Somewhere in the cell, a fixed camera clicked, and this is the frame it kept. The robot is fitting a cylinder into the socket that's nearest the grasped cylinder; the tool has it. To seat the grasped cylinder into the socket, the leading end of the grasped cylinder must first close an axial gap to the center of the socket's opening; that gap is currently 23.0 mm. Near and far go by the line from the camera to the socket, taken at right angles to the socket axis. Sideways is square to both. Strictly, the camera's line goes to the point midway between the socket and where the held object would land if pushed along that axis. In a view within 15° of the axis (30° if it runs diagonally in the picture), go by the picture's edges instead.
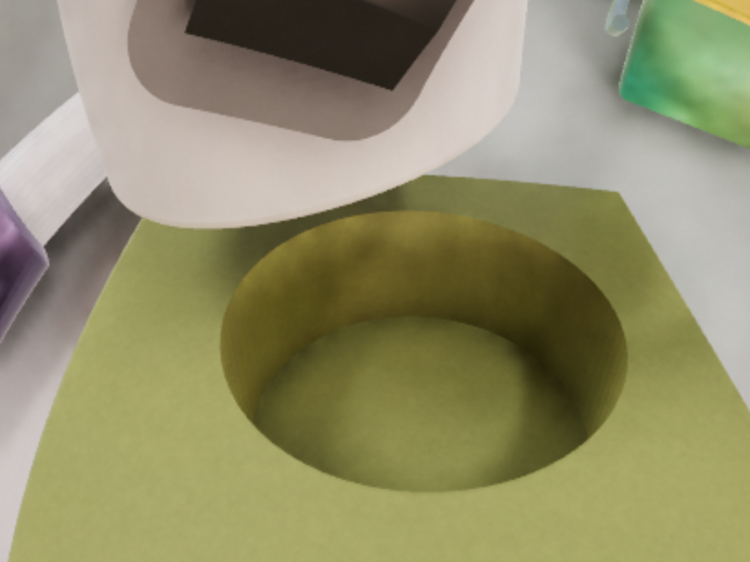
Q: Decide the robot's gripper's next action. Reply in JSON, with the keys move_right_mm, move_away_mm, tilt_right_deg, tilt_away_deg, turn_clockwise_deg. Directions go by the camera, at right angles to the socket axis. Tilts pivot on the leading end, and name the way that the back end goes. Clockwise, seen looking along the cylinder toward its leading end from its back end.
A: {"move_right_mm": 17.3, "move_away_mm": -15.1, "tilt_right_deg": 10, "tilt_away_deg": 7, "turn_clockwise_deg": 0}
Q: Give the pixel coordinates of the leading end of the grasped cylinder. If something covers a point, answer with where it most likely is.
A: (309, 97)
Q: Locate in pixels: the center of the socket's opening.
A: (426, 315)
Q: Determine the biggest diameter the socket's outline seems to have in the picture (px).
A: 408 px
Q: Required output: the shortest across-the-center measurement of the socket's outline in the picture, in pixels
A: 279 px
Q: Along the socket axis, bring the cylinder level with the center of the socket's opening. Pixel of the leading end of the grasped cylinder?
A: (305, 251)
